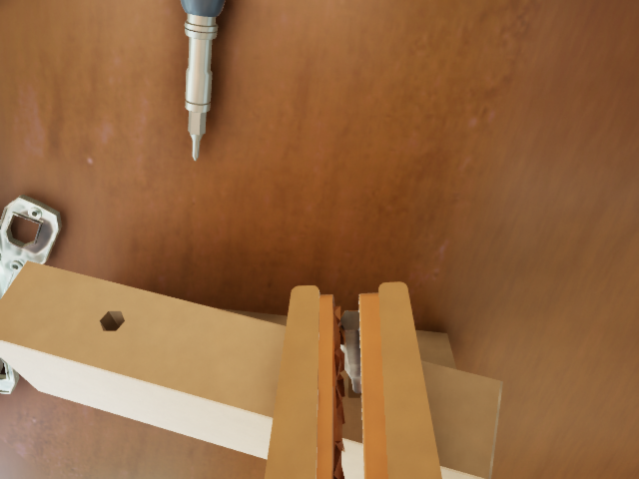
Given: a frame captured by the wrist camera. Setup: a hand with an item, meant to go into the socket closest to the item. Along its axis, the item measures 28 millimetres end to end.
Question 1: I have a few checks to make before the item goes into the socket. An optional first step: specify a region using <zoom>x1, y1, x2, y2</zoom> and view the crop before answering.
<zoom>270, 270, 440, 440</zoom>
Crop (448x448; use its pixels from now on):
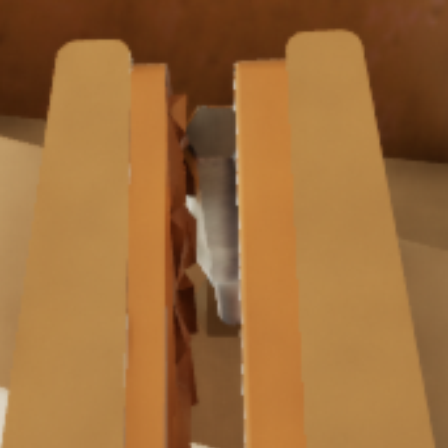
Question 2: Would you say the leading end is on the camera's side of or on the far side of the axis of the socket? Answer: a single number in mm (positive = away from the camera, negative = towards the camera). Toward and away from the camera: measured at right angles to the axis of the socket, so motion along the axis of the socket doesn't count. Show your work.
Leading end at [233, 313], socket at [226, 305]
Gap along the axis ≈ 6.0 mm
Pushed straight in, it lands at [231, 342]
Its miss has a component of 36.0 px towards the camera
Scale that way ≈ 12.45 px/mm
Offset = 36.0 / 12.45 = 2.9 mm
So: -2.9
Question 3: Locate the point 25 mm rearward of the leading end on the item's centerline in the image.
[217, 155]
